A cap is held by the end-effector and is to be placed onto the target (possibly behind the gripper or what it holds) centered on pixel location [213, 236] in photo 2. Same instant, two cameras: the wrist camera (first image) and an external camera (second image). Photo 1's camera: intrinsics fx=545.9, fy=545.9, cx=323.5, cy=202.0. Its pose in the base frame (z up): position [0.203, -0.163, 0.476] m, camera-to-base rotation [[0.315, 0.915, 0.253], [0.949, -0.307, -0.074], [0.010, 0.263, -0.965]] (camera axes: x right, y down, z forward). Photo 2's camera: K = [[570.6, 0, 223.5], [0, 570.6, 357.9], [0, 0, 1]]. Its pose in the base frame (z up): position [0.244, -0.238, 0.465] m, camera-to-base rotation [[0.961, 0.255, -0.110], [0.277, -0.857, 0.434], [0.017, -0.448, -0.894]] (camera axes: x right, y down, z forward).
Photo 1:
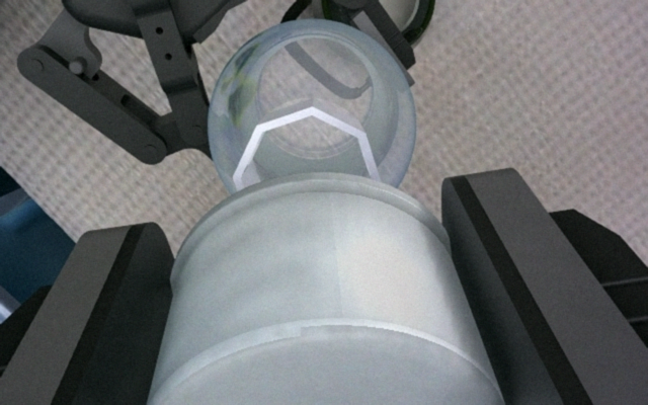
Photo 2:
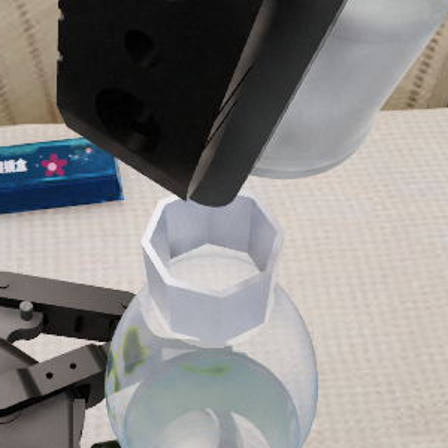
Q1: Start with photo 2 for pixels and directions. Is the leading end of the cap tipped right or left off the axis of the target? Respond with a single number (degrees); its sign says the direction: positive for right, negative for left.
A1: -16
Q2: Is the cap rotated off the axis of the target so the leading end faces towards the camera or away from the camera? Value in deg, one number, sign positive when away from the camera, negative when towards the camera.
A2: 8
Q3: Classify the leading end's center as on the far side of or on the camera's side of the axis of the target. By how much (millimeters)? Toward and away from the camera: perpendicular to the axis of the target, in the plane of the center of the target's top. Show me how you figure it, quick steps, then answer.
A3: Photo 2: leading end at (254, 67), target at (213, 236)
Photo 1: leading end at (317, 295), target at (307, 182)
Let g be the gap along the axis, d the offset away from photo 2's camera, and s the offset to the right in photo 2
s ≈ 5.4 mm
In photo 2 it looks 21.5 mm out along the axis: 0.62 g + 0.78 d - 0.03 s = 21.5
In photo 1 it looks 13.3 mm out along the axis: 0.23 g - 0.59 d + 0.77 s = 13.3
Solving: g = 36.5 mm, d = -1.3 mm
Answer: 1.3 mm to the camera's side
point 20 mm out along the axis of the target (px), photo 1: (305, 213)
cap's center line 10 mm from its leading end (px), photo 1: (321, 360)
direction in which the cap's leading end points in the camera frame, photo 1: [-0.05, -0.54, 0.84]
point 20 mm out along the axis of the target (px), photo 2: (213, 154)
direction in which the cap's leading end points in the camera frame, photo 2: [-0.28, 0.30, 0.91]
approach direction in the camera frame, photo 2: [-0.02, 0.45, 0.89]
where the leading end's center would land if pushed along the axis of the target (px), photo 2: (242, 243)
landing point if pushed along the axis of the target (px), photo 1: (317, 210)
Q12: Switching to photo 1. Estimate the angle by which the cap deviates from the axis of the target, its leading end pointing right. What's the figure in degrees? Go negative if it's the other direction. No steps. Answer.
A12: -2
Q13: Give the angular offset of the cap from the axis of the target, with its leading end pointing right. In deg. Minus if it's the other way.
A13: -2
